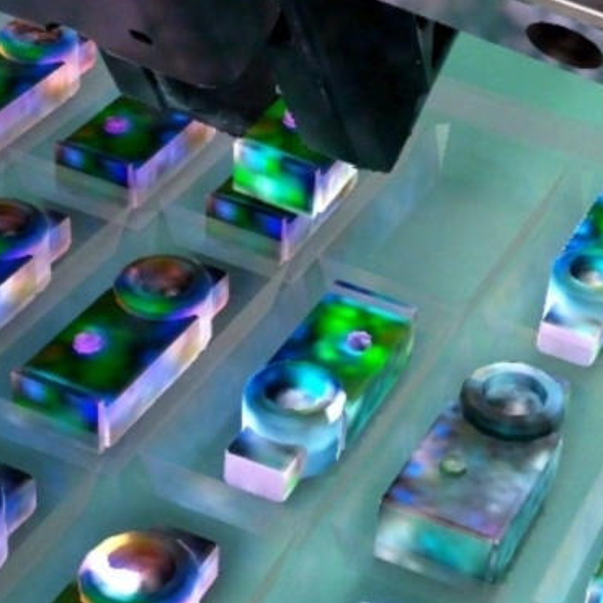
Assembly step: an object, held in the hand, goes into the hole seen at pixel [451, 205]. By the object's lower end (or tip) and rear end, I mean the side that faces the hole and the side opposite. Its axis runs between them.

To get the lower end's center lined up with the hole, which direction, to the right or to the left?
right

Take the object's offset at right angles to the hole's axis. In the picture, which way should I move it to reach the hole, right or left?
right

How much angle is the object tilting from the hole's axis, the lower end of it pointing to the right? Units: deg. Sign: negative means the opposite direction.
0

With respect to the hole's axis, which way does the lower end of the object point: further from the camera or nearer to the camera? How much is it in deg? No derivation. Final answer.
6° further

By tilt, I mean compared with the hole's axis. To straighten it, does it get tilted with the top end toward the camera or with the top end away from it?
Top away

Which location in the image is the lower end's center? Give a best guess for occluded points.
(330, 138)

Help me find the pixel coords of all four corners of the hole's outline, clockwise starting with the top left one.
(440, 120), (570, 162), (464, 305), (316, 254)

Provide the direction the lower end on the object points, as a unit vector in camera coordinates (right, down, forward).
[-0.17, 0.73, 0.66]

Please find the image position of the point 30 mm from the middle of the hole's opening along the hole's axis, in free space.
(475, 17)

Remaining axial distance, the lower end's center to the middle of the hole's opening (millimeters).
9 mm

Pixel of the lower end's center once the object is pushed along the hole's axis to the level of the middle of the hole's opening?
(326, 191)
